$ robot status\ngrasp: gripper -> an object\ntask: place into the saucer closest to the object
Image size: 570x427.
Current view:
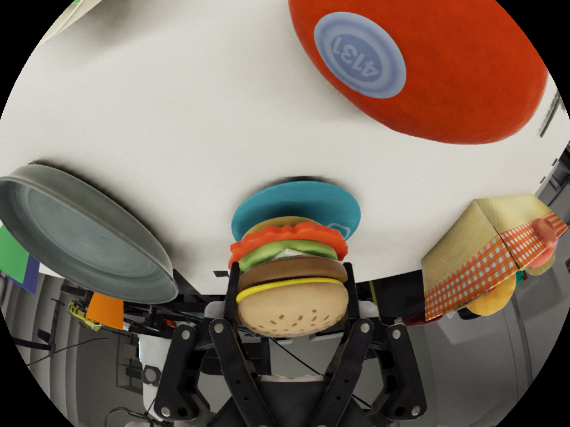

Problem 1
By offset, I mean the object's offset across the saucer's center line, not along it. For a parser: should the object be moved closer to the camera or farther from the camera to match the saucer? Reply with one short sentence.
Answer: It should be moved farther from the camera.

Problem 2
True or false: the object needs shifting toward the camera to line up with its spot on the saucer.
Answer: False

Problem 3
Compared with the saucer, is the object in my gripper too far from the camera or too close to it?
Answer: It's too close to the camera.

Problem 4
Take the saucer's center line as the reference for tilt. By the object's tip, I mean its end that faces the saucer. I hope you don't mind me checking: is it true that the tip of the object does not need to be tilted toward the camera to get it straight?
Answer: No

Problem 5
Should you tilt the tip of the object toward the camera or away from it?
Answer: toward

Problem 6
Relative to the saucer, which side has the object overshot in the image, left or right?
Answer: Left

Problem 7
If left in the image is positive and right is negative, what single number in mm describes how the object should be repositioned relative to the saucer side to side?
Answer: -11.4 mm

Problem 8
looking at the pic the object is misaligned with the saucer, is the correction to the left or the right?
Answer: to the right
